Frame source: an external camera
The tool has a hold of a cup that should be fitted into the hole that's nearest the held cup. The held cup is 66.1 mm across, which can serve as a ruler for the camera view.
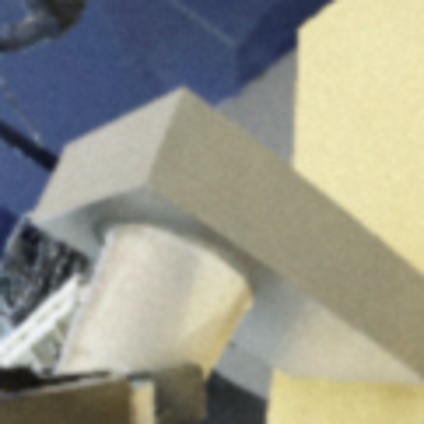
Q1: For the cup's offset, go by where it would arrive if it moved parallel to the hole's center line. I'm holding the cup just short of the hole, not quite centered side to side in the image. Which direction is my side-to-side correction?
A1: Leftward.
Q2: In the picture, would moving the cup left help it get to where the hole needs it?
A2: Yes
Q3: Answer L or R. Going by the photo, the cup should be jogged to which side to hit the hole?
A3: L
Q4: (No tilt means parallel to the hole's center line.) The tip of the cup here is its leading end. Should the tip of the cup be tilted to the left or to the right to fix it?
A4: The tip should be tilted to the left.
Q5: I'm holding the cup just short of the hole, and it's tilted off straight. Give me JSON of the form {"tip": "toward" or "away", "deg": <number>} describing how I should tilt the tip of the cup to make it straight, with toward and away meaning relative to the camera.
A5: {"tip": "toward", "deg": 2.8}
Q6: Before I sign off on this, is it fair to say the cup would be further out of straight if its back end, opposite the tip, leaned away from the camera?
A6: No
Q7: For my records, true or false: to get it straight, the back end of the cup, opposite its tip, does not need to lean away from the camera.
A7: False
